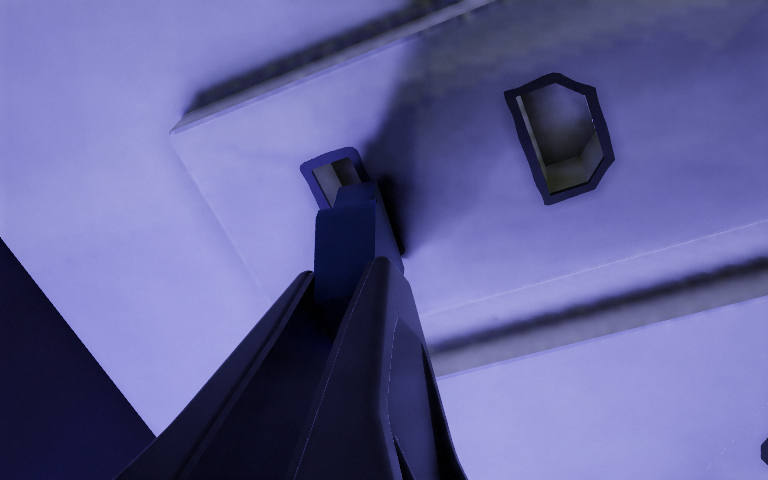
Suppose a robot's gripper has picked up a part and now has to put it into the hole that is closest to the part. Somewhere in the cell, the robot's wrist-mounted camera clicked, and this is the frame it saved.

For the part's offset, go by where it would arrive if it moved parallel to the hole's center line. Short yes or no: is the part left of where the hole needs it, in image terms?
No

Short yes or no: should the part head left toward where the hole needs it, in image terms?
Yes

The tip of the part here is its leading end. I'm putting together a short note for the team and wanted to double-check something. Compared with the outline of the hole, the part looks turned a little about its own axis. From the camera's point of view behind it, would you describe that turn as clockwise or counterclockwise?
Clockwise

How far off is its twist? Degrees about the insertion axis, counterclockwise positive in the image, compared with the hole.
-7.9

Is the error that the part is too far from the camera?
Yes

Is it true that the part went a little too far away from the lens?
Yes
